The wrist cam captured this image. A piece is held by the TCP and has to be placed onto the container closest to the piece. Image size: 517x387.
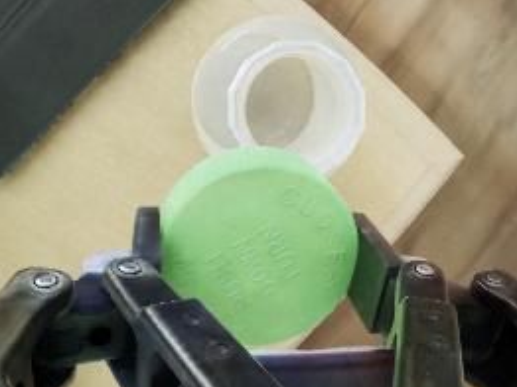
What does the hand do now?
Tilt the piece's back end 3.5 degrees to the left and 9.1 degrees toward the top of the picture, pivoting on its leading end. Move the piece 21.2 mm to the right and 37.3 mm toward the top of the picture. Then push it straight on.
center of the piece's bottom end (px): x=250, y=236
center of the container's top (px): x=299, y=110
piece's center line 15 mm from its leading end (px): x=258, y=259
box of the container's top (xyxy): [230, 40, 365, 178]
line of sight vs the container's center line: 12.0 degrees
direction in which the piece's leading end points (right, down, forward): [0.03, -0.35, 0.93]
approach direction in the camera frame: [0.09, -0.20, 0.98]
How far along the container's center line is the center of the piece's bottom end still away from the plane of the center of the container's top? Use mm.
Can't tell exactly from nearly end-on: about 34 to 56 mm. A look from the side would help.
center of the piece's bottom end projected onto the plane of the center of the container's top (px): x=240, y=207
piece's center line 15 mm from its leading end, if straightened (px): x=255, y=252
